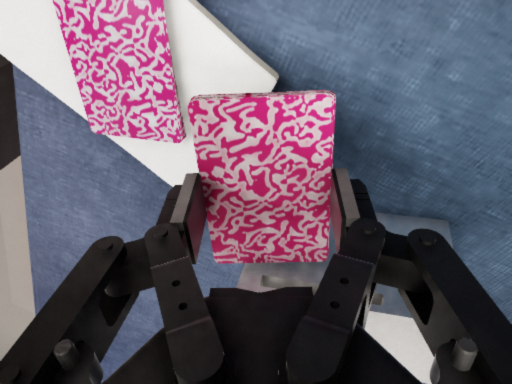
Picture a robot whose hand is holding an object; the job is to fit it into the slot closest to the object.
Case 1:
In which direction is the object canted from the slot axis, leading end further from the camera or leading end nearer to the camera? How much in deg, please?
Nearer, 4°

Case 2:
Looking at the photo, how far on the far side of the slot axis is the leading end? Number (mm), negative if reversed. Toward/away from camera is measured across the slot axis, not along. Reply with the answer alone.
+13

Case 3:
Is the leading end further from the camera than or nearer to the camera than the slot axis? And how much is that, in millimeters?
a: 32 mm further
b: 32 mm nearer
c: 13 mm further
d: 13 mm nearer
c

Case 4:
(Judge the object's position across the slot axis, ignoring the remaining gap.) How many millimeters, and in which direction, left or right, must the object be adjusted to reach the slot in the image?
24 mm, right

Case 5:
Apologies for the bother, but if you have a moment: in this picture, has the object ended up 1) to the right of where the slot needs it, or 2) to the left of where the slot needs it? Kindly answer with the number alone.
2

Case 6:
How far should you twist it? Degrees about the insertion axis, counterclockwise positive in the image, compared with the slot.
-12

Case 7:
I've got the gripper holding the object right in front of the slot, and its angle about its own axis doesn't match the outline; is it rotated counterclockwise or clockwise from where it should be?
It's rotated 12° counterclockwise from where it should be.

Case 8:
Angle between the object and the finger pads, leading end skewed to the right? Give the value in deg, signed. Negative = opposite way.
0
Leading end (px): (270, 260)
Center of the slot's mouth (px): (319, 289)
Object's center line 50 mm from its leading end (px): (265, 177)
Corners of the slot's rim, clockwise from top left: (262, 275), (383, 294), (383, 306), (259, 285)
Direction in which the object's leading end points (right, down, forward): [0.07, 0.83, 0.55]
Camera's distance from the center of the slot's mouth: 20.4 cm
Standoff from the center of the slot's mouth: 7 mm
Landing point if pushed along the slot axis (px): (271, 269)
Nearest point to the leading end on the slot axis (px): (320, 280)
